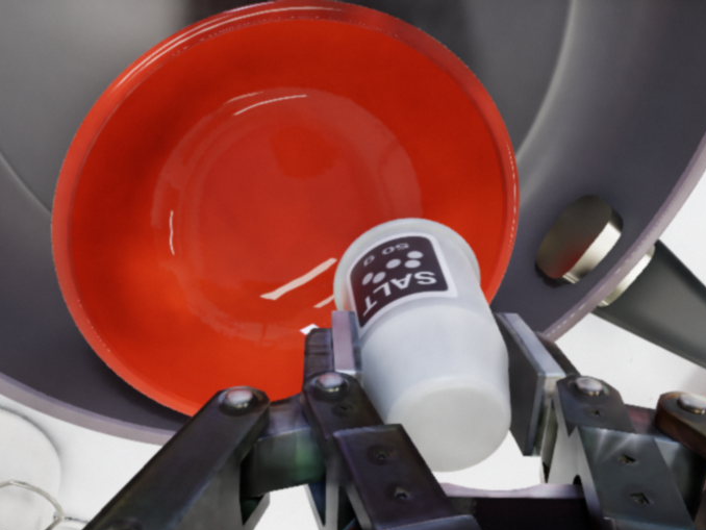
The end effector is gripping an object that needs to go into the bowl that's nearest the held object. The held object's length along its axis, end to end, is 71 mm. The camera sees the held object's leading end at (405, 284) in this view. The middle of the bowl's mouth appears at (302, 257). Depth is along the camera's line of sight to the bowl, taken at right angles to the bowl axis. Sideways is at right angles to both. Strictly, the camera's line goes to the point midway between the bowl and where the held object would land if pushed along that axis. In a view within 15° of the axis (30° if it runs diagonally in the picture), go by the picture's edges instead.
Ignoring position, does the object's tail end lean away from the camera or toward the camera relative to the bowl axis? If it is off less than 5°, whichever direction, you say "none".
toward
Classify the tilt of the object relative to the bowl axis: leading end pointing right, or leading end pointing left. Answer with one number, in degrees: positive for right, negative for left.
+8
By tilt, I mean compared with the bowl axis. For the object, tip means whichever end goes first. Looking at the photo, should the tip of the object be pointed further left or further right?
It should be pointed further left.
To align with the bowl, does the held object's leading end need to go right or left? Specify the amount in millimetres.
left, 26.7 mm
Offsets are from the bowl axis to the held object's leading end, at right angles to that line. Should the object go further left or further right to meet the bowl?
left
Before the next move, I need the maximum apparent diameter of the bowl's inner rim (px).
445 px
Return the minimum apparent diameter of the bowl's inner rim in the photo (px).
394 px
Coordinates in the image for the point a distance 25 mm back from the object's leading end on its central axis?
(417, 323)
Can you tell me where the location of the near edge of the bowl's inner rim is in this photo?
(184, 48)
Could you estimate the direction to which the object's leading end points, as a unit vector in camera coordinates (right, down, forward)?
[-0.01, -0.47, 0.88]
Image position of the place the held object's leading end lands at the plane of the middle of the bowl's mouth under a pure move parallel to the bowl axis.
(382, 248)
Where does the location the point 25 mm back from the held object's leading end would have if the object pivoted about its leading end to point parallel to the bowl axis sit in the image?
(433, 328)
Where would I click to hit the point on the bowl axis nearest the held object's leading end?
(316, 295)
